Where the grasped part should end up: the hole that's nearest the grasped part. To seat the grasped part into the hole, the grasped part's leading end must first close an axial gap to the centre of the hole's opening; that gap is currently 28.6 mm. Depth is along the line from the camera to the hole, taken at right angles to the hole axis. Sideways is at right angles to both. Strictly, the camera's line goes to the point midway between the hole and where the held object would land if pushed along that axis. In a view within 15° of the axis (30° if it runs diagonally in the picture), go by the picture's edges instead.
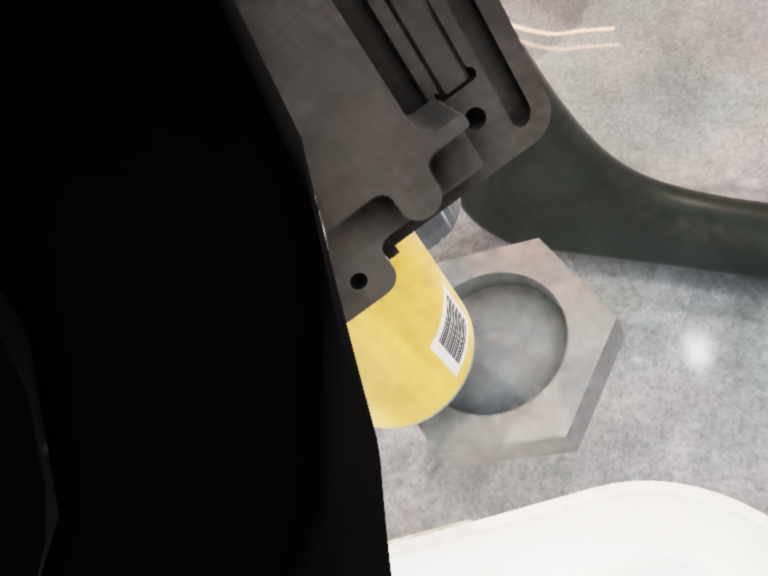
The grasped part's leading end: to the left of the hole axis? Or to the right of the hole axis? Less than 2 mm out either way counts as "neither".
Left

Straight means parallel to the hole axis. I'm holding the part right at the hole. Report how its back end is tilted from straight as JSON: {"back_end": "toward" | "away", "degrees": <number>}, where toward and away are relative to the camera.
{"back_end": "toward", "degrees": 6}

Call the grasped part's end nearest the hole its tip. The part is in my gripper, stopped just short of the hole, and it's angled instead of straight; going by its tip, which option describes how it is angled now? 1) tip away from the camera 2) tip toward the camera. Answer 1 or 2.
1

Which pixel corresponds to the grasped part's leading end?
(397, 350)

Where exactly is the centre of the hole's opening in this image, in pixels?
(489, 340)

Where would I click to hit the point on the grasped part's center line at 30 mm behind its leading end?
(368, 322)

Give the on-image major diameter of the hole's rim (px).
156 px

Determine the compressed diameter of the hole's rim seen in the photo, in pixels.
135 px

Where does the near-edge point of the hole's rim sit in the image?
(541, 392)

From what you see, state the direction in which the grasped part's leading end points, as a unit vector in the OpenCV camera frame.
[0.37, 0.42, 0.83]

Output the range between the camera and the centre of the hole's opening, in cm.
29.2 cm

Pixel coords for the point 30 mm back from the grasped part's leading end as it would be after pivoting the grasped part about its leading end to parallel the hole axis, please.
(363, 318)
